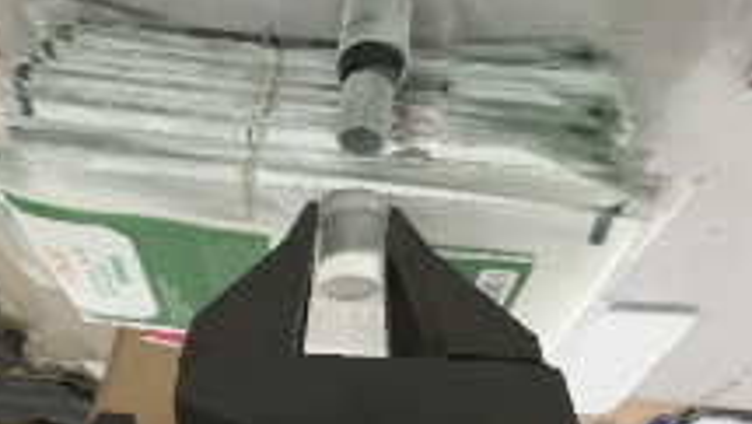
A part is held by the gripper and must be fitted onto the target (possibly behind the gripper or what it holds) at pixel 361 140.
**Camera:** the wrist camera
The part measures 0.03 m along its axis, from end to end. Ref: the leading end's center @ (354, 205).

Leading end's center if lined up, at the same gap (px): (356, 187)
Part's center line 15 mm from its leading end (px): (351, 245)
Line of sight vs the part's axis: 55°
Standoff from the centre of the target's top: 18.6 mm

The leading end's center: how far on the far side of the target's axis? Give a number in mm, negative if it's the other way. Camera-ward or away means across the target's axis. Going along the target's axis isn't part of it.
9.6

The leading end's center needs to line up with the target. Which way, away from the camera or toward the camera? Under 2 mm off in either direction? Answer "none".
Toward
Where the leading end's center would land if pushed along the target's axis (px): (359, 159)
